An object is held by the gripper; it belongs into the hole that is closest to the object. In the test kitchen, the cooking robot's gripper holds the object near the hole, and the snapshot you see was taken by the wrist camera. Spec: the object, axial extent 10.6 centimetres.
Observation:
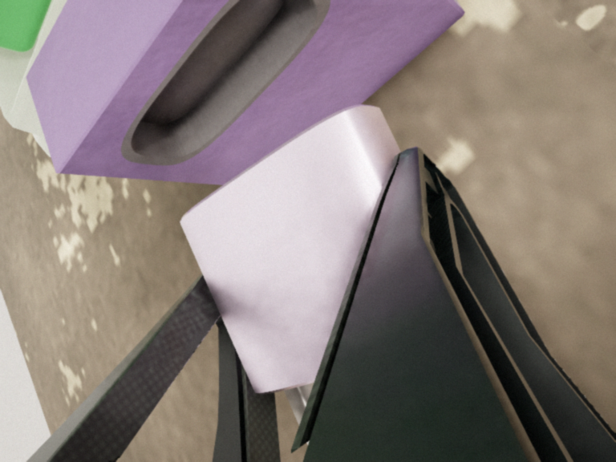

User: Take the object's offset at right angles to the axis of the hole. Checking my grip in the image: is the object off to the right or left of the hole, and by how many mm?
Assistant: Right, 2.6 mm
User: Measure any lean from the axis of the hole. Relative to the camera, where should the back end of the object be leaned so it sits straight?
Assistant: Toward the camera
